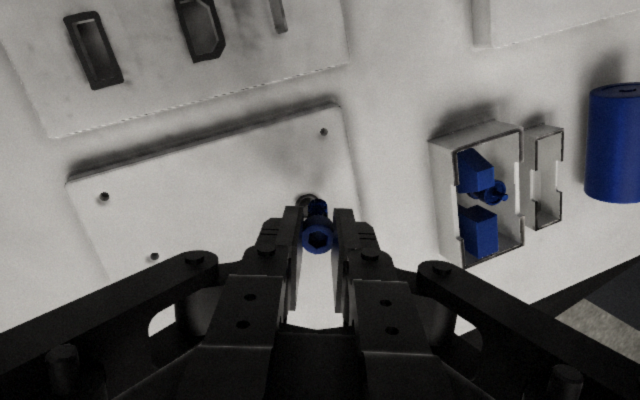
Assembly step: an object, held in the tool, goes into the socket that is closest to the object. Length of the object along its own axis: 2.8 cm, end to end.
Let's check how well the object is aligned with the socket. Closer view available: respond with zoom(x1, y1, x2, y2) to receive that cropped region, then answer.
zoom(290, 140, 390, 240)
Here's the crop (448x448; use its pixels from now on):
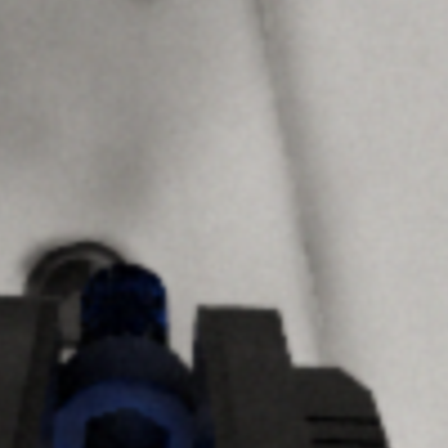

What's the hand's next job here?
Tilt the object's tail end 18° right and 5° toward the top of the picture, pivoting on its leading end. Shift the object 2 mm left and 3 mm toward the bottom of the picture. Then push it straight in.
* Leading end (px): [124, 299]
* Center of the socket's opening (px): [79, 296]
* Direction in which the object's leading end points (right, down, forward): [-0.01, -0.41, 0.91]
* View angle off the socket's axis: 26°
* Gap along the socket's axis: 10 mm
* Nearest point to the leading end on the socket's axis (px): [109, 329]
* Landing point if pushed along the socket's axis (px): [93, 266]
